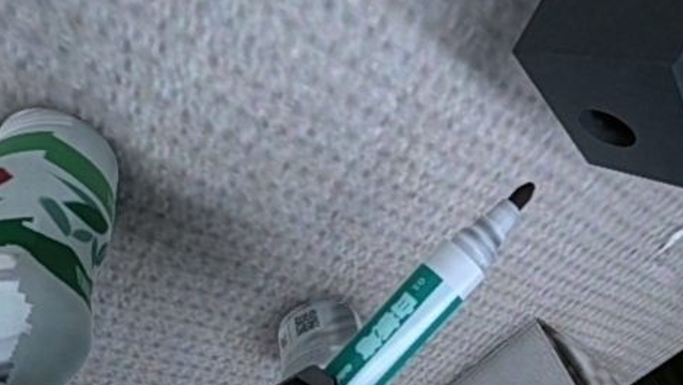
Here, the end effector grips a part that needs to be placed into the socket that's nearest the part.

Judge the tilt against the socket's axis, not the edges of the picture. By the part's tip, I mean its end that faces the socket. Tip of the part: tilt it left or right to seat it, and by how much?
Left by 12°
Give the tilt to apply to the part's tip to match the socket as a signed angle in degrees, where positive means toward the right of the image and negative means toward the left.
-12°
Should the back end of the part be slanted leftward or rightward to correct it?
It should be slanted rightward.
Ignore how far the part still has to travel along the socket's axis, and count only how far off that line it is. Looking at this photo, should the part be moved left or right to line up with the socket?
It should be moved right.
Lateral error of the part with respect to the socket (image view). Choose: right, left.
Left
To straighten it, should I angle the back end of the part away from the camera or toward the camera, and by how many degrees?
Away from the camera, 6 degrees
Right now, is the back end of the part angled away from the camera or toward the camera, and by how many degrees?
Toward the camera, 6 degrees
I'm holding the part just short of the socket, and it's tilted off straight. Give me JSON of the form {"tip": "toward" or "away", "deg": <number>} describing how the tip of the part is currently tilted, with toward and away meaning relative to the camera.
{"tip": "away", "deg": 6}
